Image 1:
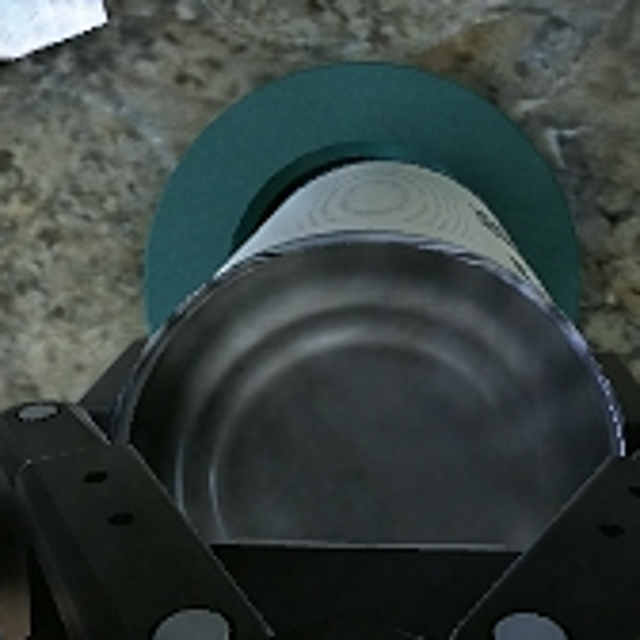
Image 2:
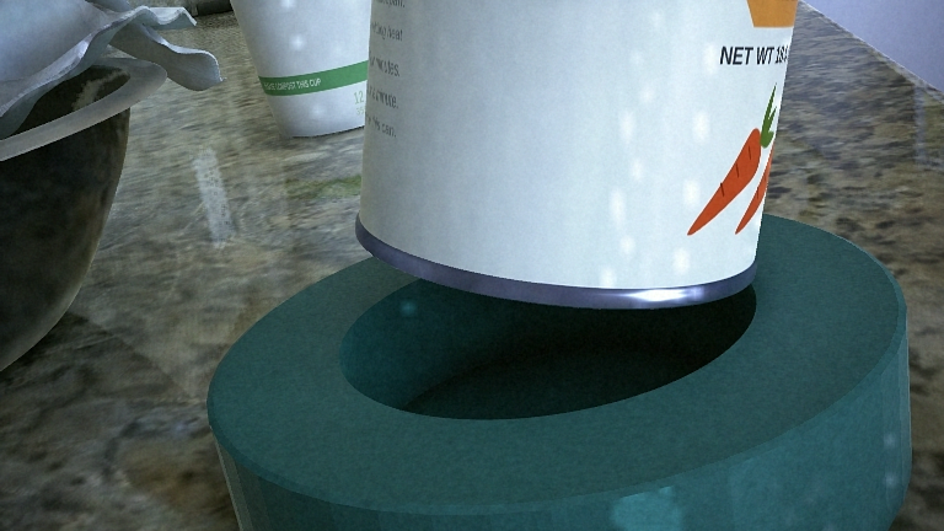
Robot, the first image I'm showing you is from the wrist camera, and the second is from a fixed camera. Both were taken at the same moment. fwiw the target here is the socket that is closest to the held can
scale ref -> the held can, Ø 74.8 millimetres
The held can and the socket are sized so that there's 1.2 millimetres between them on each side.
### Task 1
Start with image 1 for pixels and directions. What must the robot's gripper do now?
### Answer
Tilt the held can's back end 15° up in the image, pivoting on its leading end. Shift the held can 6.3 mm left and 6.2 mm up in the image. Then push it straight in.
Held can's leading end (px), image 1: (384, 296)
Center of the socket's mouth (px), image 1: (362, 274)
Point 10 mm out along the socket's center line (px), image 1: (361, 273)
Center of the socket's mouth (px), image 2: (542, 315)
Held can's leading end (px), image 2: (553, 244)
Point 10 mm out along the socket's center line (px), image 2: (534, 265)
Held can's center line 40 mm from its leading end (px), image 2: (577, 29)
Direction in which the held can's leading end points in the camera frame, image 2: [-0.08, 0.96, 0.28]
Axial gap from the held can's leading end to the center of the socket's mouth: 10.7 mm
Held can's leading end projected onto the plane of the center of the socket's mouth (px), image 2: (561, 295)
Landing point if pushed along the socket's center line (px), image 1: (384, 296)
